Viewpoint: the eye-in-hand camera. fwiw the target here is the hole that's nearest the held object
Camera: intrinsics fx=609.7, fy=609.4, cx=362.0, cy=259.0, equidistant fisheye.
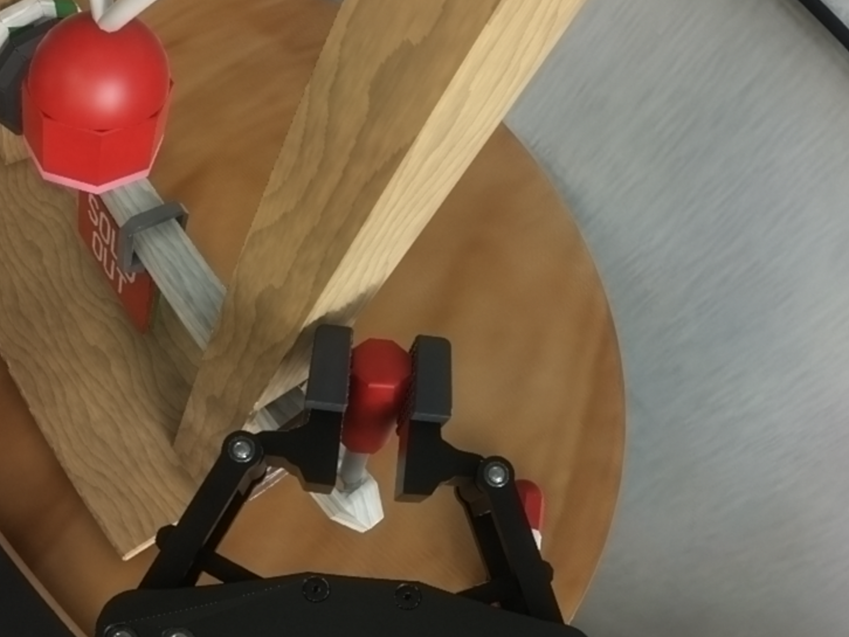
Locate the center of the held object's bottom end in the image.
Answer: (348, 479)
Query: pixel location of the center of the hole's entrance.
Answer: (345, 476)
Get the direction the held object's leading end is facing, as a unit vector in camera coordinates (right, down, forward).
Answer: [-0.14, 0.72, 0.68]
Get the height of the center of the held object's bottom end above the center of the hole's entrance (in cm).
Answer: 0.13 cm
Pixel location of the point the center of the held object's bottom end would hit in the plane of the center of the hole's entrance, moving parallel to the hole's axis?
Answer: (347, 480)
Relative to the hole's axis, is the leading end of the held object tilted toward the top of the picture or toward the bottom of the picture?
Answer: Down
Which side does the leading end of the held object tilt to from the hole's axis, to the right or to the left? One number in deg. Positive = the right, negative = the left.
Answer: 13
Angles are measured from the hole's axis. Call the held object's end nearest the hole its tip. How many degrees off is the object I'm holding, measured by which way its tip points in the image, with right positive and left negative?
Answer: 13°
